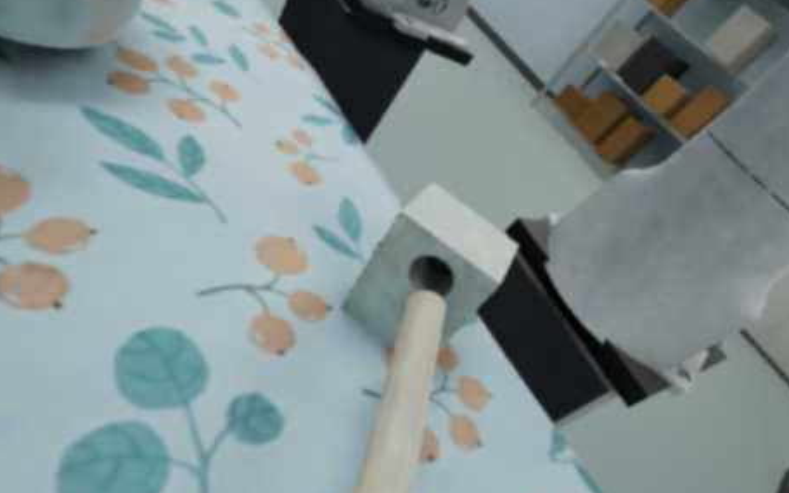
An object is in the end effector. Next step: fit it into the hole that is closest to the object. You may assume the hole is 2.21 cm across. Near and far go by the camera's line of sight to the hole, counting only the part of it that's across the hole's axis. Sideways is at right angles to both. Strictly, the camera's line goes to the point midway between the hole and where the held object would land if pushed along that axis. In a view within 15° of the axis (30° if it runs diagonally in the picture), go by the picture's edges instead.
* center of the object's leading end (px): (426, 304)
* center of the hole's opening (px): (430, 277)
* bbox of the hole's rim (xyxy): [408, 255, 453, 298]
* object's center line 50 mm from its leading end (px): (406, 392)
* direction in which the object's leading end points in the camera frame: [0.22, -0.59, 0.78]
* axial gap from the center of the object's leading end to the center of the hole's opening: 1.38 cm
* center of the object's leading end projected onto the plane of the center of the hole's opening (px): (436, 289)
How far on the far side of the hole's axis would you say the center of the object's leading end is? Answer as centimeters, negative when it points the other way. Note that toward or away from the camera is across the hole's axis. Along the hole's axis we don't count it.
+0.36
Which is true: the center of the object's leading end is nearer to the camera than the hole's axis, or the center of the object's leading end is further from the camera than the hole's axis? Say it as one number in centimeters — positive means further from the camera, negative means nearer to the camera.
+0.36
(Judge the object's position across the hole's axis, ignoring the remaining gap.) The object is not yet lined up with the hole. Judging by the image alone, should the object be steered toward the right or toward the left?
Toward the left
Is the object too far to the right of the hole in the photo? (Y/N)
Y
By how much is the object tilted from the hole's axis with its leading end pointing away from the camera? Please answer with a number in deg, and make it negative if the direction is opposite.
-1
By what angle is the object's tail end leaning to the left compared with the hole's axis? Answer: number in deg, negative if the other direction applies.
-14
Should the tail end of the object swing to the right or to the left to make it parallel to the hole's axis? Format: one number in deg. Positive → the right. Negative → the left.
-14
